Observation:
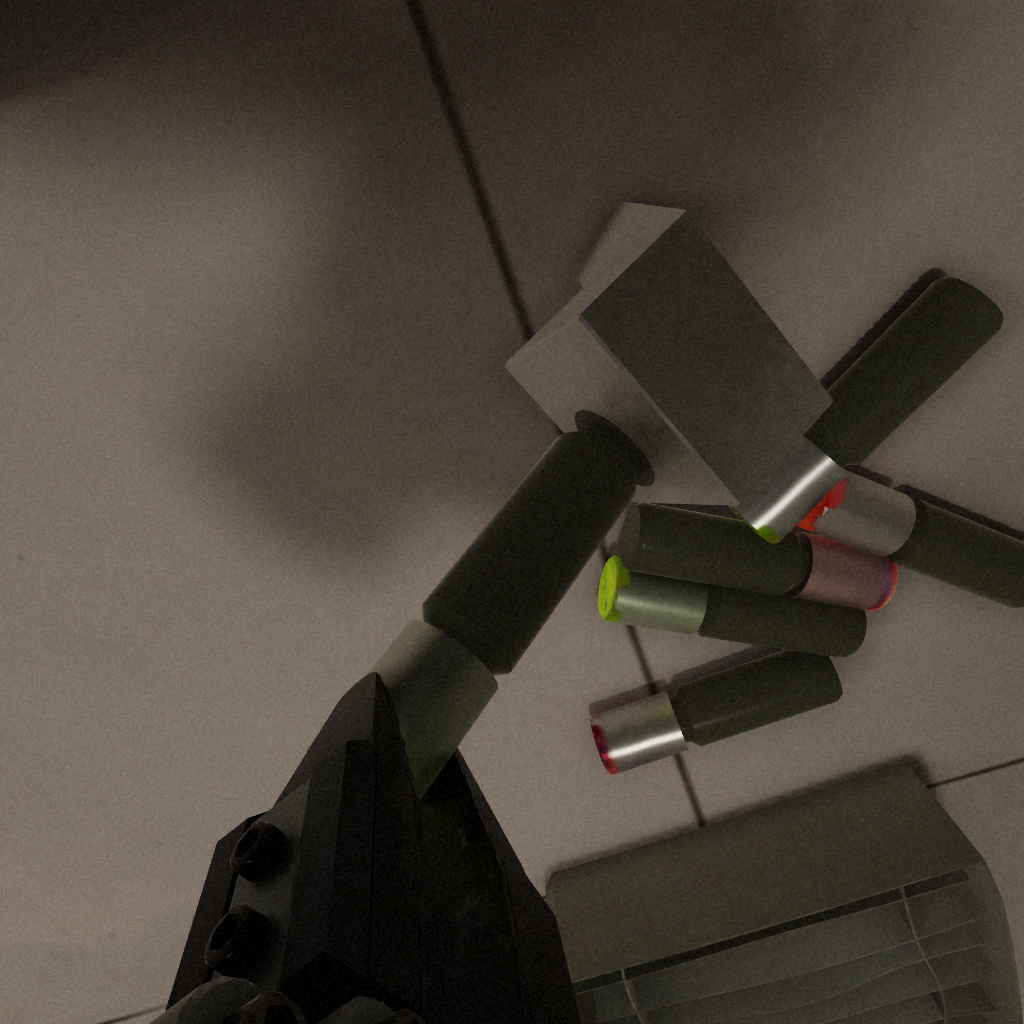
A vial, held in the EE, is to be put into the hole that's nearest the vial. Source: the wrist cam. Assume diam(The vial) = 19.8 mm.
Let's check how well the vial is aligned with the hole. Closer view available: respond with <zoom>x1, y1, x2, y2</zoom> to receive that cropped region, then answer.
<zoom>310, 360, 760, 810</zoom>
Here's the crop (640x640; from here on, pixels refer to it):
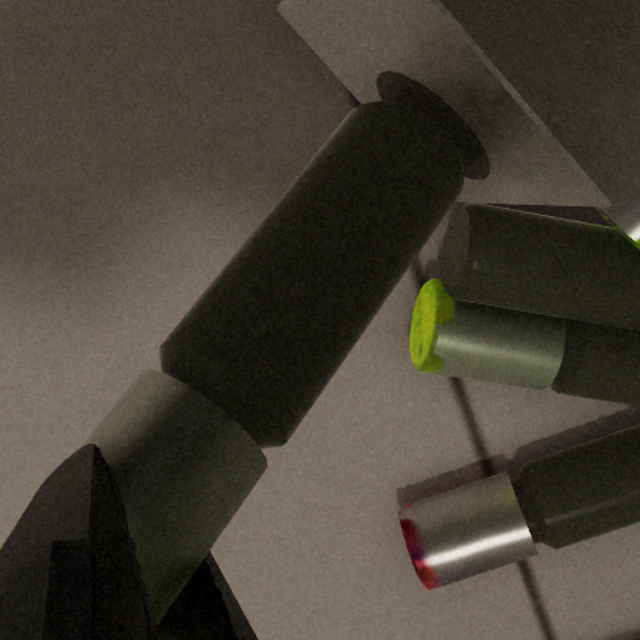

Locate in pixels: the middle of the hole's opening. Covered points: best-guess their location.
[431, 126]

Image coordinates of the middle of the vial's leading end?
[409, 146]

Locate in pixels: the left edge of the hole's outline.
[377, 75]

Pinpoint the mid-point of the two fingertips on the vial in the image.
[126, 502]

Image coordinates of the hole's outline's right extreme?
[486, 178]

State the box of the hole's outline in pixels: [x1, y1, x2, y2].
[377, 70, 490, 179]

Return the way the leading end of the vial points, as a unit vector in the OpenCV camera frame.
[0.56, -0.70, 0.44]

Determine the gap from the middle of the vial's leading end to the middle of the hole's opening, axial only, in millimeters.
3.9

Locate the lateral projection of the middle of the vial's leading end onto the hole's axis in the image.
[413, 145]

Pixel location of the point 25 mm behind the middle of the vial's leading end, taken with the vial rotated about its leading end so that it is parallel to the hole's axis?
[292, 268]

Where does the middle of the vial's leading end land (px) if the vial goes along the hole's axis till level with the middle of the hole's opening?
[427, 127]

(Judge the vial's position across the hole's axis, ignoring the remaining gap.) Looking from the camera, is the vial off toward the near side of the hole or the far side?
Far side

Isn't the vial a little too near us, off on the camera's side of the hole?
No

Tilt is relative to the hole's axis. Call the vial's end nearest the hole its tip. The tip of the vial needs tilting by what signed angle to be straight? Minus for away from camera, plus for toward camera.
+15.9°

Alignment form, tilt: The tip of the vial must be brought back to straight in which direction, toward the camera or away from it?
The tip must be brought back 15.9° toward the camera.

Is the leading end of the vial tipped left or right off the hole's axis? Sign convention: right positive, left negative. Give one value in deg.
-5.8
